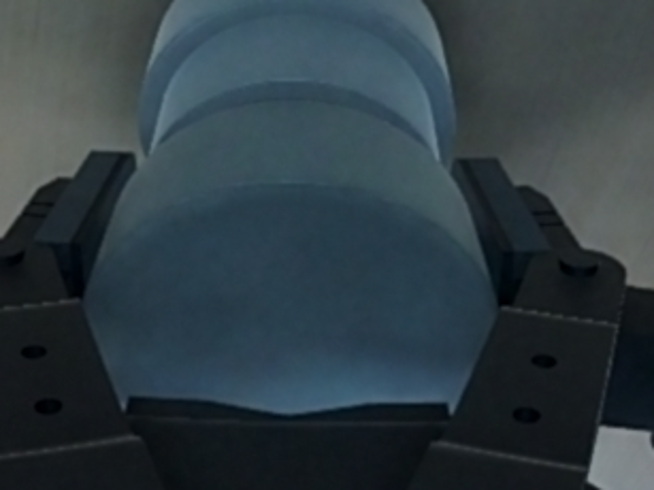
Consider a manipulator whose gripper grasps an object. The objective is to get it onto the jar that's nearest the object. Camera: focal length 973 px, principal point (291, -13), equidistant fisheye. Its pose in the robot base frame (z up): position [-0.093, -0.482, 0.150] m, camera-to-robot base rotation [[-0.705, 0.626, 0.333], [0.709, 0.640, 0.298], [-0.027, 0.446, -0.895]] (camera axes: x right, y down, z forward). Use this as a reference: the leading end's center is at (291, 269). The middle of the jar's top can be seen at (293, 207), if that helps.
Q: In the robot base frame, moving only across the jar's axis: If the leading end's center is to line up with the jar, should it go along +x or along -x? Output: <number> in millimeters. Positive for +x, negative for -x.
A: -4
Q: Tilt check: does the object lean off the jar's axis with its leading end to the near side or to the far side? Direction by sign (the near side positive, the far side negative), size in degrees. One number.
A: -9.9
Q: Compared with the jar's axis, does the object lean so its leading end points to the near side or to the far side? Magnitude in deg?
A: far side, 9.9°
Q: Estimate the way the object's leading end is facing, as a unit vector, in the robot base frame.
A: [0.13, 0.11, -0.98]
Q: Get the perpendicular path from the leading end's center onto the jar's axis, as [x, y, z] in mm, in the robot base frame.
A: [-4.3, -4.2, 0.0]
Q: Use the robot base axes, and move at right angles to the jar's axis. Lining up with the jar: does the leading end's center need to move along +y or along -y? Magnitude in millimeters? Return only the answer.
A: -y, 4 mm
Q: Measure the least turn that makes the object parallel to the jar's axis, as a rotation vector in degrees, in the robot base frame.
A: [-6, 8, 0]
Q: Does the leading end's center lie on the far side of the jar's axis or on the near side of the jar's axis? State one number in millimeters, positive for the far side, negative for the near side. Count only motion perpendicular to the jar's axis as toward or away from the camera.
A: 6
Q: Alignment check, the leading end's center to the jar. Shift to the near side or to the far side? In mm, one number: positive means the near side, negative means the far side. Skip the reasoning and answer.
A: 6
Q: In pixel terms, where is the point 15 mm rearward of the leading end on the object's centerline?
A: (290, 331)
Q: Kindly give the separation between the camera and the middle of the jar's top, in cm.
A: 14.2 cm
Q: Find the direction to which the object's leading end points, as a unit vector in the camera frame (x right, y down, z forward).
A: [0.01, -0.29, 0.96]
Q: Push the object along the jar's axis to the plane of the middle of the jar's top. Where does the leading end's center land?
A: (292, 238)
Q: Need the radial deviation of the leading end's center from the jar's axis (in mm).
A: 6 mm
